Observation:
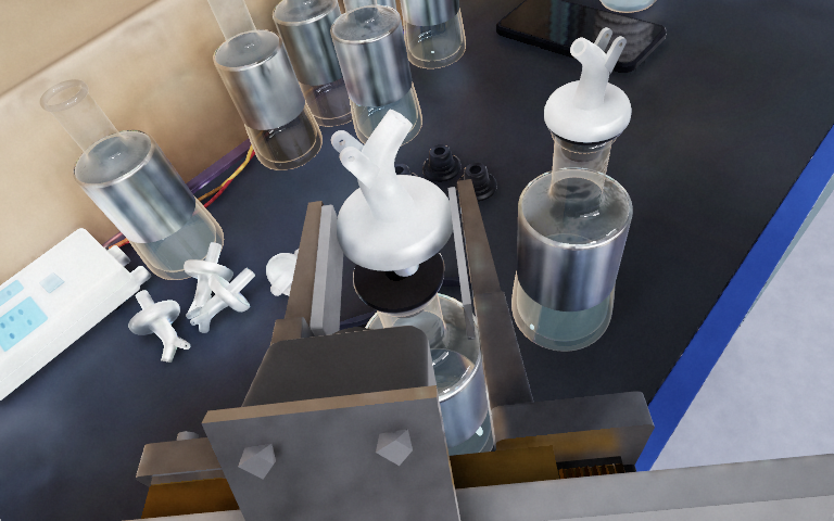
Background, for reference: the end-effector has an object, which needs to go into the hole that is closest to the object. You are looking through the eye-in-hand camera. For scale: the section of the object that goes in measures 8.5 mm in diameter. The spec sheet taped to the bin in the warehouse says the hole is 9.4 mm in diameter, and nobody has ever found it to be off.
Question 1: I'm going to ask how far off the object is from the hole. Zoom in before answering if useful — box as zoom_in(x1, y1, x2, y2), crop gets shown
zoom_in(310, 170, 500, 360)
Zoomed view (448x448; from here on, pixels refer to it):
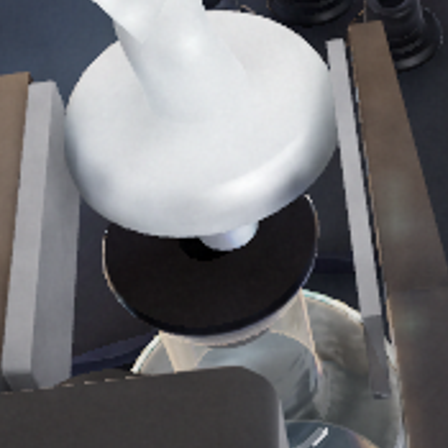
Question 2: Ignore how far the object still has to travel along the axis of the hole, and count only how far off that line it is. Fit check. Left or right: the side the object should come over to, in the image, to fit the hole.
Left
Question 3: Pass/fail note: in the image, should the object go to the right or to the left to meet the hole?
To the left
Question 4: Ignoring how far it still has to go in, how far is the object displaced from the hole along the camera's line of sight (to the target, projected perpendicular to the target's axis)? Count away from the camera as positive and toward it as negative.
-9.9 mm
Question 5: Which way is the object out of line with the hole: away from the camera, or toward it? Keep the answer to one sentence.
It is out of line toward the camera.
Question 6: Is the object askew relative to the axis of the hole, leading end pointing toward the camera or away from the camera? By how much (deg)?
toward, 4 degrees
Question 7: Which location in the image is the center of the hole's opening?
(208, 235)
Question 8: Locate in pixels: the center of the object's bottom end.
(228, 228)
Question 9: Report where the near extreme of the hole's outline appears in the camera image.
(215, 259)
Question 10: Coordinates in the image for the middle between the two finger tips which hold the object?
(198, 98)
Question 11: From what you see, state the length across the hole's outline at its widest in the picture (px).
62 px
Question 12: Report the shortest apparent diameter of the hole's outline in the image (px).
49 px
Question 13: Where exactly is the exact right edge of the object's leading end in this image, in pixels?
(257, 220)
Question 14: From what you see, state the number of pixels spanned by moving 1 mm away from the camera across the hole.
5.2
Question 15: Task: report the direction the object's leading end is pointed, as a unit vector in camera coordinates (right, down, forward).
[0.15, 0.65, 0.74]
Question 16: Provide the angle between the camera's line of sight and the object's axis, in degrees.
42 degrees
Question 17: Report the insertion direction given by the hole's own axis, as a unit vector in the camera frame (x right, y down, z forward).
[0.15, 0.60, 0.79]
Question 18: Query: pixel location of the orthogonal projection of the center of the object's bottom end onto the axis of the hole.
(192, 181)
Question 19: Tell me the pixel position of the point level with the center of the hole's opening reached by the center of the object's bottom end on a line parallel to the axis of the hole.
(242, 281)
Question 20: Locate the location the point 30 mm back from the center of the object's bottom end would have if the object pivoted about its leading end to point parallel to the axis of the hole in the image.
(186, 79)
